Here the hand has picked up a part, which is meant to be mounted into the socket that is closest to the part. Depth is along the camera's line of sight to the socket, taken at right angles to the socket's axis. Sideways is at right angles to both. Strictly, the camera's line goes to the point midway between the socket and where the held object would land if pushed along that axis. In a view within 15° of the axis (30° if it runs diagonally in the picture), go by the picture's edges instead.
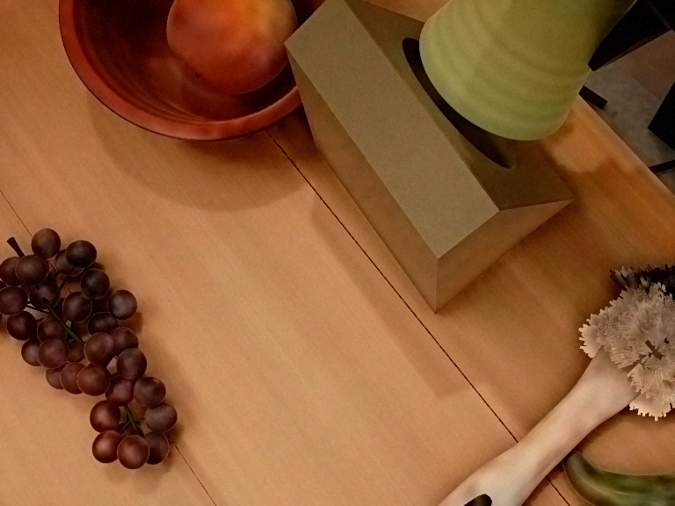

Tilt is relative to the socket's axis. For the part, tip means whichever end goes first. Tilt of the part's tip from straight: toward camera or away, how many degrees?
Away, 27.1°
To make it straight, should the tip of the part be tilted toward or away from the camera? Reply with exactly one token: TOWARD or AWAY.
TOWARD
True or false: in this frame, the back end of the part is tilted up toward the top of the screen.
True
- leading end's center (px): (494, 72)
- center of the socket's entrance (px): (460, 102)
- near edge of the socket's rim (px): (444, 116)
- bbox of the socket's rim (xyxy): [402, 38, 515, 168]
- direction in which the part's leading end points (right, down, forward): [-0.38, 0.50, 0.78]
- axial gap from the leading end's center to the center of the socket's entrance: 21.4 mm
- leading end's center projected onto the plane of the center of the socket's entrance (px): (460, 102)
